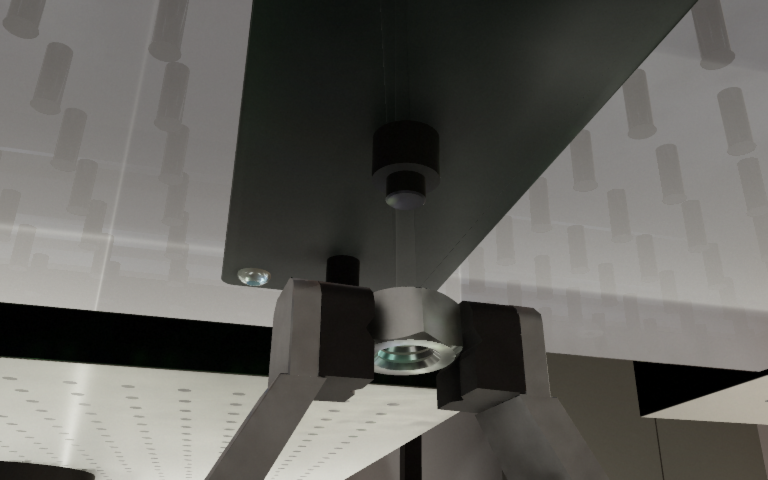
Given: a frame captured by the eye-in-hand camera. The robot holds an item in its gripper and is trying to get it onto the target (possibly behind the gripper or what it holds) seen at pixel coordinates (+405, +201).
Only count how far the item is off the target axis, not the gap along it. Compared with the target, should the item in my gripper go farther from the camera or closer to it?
It should go farther from the camera.

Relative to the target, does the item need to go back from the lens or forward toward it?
Back from the lens, 0.9 mm.

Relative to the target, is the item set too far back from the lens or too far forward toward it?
Too far forward toward the lens, 0.9 mm.

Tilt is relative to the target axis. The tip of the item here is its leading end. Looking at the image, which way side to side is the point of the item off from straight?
Left

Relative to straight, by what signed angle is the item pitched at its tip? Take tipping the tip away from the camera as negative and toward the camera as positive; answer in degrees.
-5°

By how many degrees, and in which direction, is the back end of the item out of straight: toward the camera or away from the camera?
5°, toward the camera

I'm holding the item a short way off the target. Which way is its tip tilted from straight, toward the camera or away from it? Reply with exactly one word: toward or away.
away
